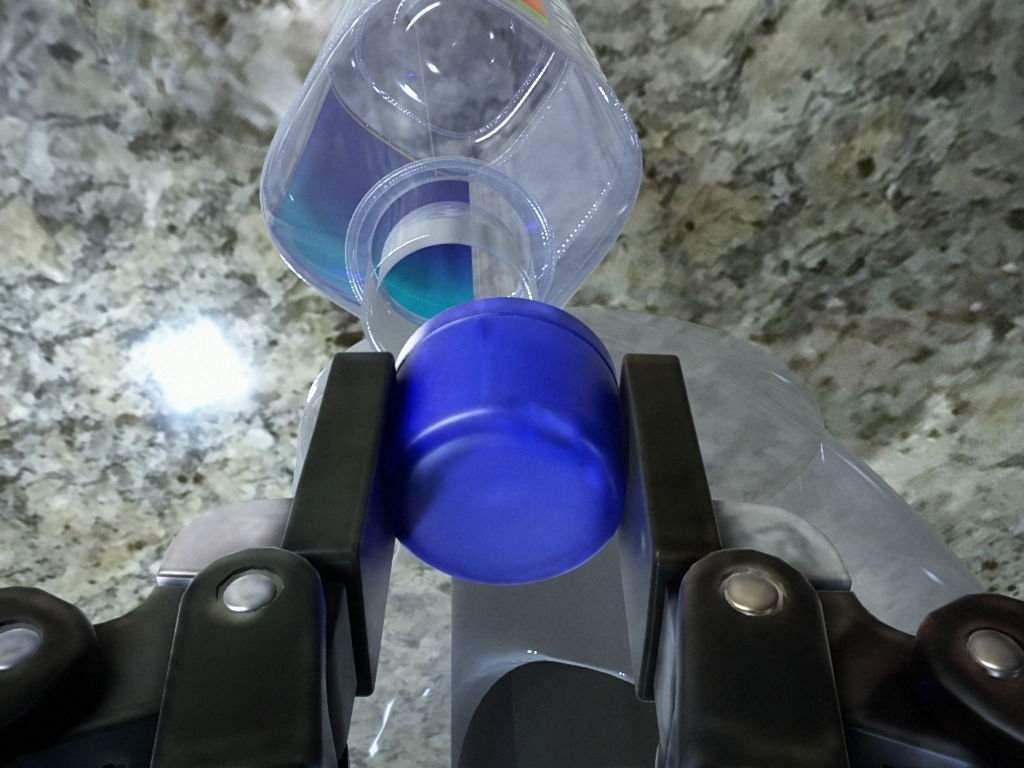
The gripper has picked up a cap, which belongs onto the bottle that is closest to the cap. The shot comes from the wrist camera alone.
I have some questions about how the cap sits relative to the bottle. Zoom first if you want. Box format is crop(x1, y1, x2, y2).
crop(240, 160, 700, 620)
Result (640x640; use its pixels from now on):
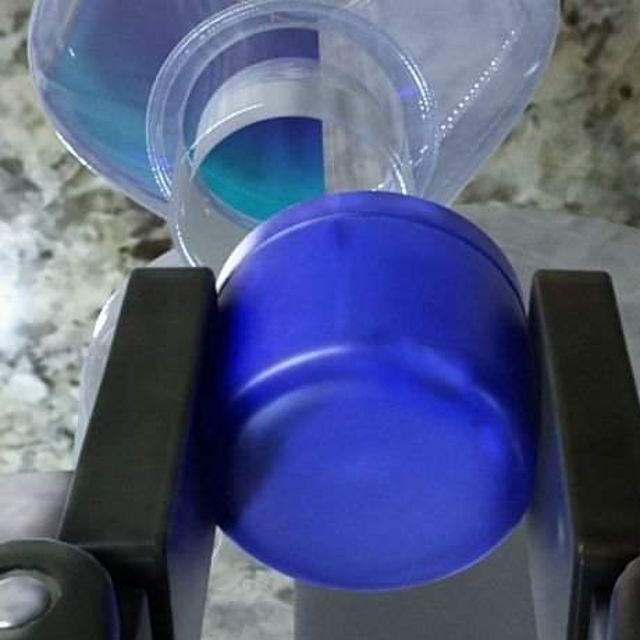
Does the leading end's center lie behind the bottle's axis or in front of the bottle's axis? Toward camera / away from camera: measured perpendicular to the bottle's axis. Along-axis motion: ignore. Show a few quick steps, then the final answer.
Leading end at (368, 323), bottle at (293, 215)
Gap along the axis ≈ 9.5 mm
Pushed straight on, it lands at (364, 275)
Its miss has a component of 62.8 px away from the viewer
Scale that way ≈ 8.58 px/mm
Offset = 62.8 / 8.58 = 7.3 mm
=> behind
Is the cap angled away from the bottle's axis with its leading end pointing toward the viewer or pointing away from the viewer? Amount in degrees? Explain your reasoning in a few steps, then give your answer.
Leading end at (368, 323)
20 mm back along its center line: (366, 461)
If it were straight, that would be at (379, 445)
The difference has a component of 15.7 px away from the viewer
At about 9.32 px/mm, that's 15.7 / 9.32 = 1.7 mm
Its back end leans asin(1.7 / 20) = 5° that way, so its leading end points toward the viewer
=> toward, 5 deg
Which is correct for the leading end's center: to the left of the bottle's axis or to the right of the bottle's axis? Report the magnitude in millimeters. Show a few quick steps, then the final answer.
Leading end at (368, 323), bottle at (293, 215)
Gap along the axis ≈ 9.5 mm
Pushed straight on, it lands at (364, 275)
Its miss has a component of 68.5 px to the right
Scale that way ≈ 9.75 px/mm
Offset = 68.5 / 9.75 = 7.0 mm
=> right, 7.0 mm
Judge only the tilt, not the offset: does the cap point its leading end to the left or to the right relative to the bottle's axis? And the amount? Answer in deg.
right, 3 deg
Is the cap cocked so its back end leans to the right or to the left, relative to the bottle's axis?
left
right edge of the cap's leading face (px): (525, 321)
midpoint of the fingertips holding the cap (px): (368, 356)
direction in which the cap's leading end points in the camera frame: [0.00, -0.59, 0.81]
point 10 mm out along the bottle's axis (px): (293, 263)
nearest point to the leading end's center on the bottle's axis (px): (293, 260)
